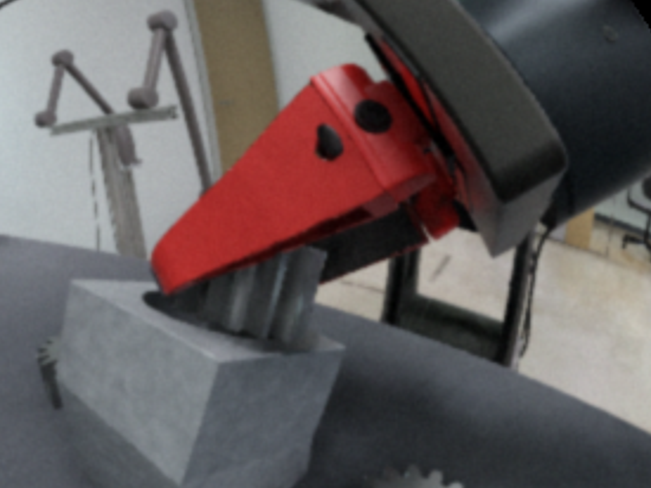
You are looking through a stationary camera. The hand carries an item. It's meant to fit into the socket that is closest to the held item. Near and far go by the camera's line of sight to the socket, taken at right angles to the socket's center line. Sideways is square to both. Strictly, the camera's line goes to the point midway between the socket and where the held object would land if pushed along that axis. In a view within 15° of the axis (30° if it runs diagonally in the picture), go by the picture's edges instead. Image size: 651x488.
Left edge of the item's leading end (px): x=165, y=297
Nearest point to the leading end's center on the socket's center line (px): x=213, y=306
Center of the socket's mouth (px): x=211, y=312
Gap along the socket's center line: 1.7 mm
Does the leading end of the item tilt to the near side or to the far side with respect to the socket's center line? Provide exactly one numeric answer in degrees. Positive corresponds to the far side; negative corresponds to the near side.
-1
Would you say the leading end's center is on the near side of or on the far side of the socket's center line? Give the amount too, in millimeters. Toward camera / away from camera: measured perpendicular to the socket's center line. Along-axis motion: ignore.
Unclear from this view: somewhere between 7.0 mm to the near side and 7.0 mm to the far side. A closer look or another angle would help.
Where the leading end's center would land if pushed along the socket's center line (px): x=233, y=321
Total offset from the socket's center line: 8.1 mm
